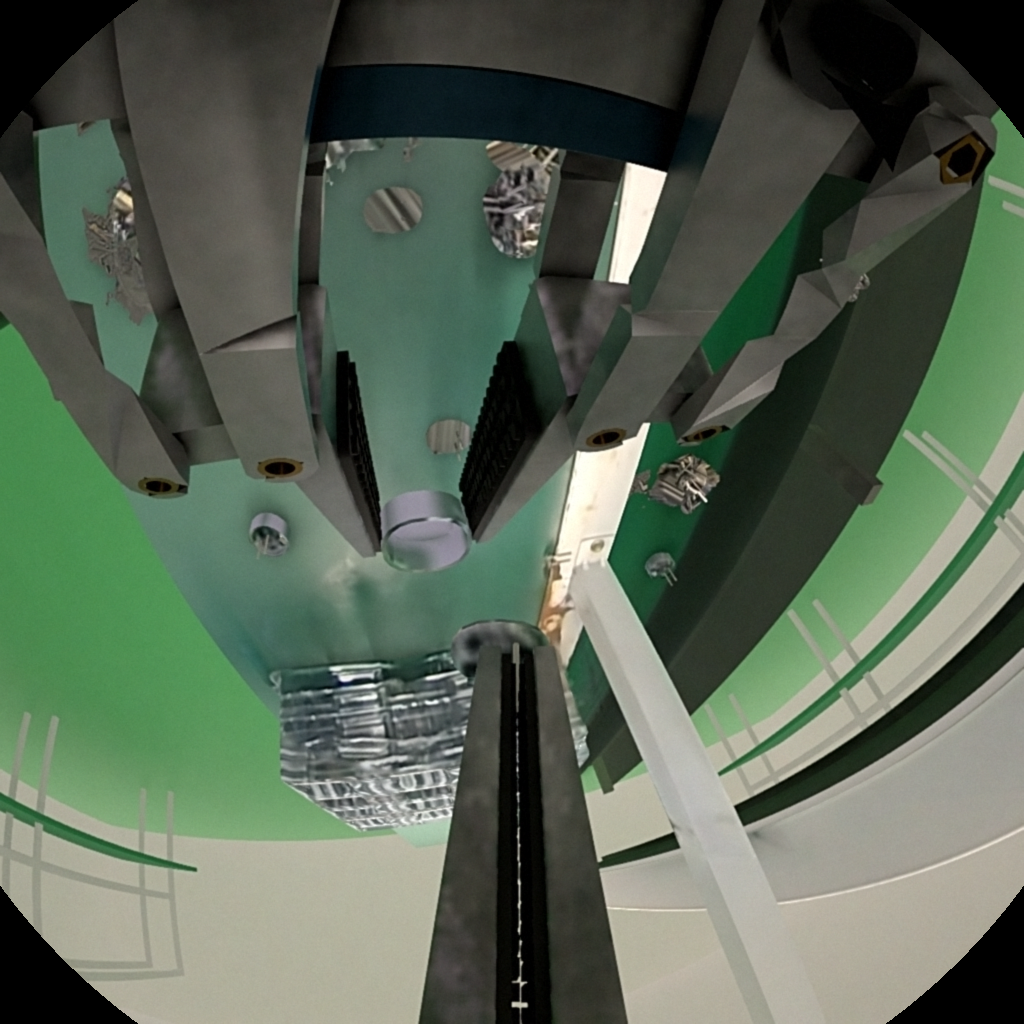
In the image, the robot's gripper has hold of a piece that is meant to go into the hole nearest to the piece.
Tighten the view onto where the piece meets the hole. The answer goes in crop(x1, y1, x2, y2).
crop(320, 440, 600, 720)
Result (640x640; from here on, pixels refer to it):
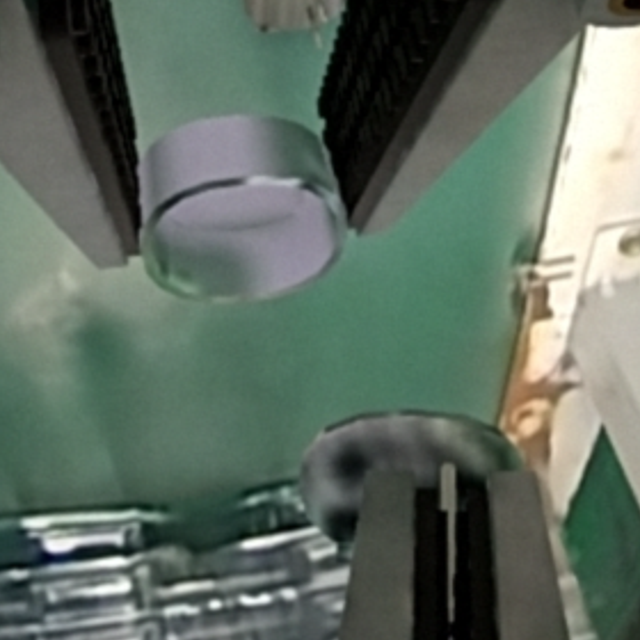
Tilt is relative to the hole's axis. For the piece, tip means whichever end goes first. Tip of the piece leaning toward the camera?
No
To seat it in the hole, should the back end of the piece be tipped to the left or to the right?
right
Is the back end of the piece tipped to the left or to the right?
left
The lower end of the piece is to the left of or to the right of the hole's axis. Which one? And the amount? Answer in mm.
right, 12.2 mm
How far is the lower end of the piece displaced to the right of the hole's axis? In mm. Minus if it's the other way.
12.2
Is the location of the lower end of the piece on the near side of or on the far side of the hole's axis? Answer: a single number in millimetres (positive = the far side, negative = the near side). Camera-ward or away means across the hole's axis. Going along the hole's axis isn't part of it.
1.8
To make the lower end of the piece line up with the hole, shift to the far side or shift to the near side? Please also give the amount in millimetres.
near side, 1.8 mm
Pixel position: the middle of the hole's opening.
[245, 242]
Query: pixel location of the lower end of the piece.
[412, 484]
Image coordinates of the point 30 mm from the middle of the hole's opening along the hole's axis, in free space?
[282, 436]
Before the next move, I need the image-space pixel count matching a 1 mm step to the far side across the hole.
5.5
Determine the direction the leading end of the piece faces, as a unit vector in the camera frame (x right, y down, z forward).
[0.00, -0.38, 0.93]
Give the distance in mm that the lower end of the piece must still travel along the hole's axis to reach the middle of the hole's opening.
38.6 mm
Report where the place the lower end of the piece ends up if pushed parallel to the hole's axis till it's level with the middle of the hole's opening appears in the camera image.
[339, 231]
